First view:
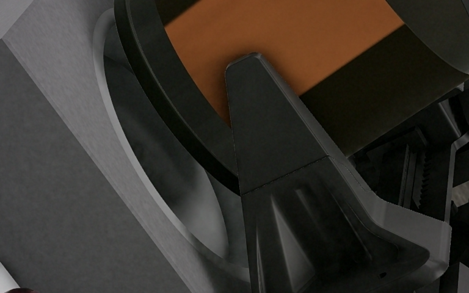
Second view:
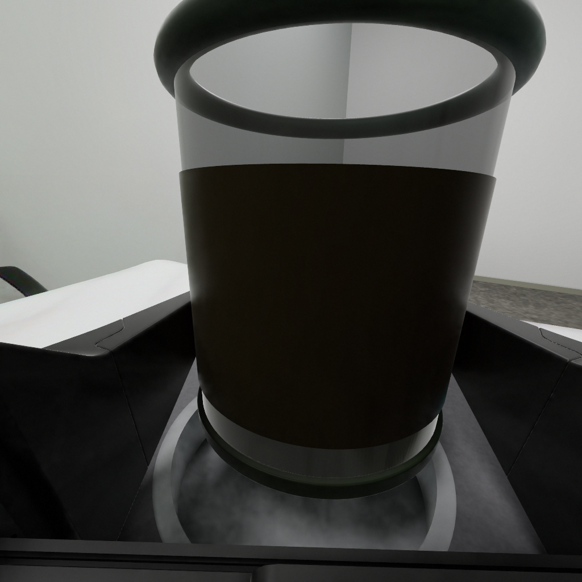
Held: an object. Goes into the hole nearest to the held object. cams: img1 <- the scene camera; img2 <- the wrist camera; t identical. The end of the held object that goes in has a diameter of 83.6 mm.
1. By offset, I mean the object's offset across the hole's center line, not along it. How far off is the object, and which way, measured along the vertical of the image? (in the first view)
11 mm toward the top
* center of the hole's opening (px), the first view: (192, 142)
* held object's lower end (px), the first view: (204, 91)
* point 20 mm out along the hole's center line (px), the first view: (244, 111)
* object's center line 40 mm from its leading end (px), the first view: (306, 18)
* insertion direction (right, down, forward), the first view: [-0.80, 0.48, 0.35]
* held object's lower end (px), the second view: (315, 392)
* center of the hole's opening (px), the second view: (302, 438)
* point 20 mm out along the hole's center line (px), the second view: (303, 392)
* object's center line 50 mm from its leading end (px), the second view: (323, 259)
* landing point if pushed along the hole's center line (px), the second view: (314, 416)
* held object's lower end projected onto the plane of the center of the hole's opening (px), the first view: (174, 109)
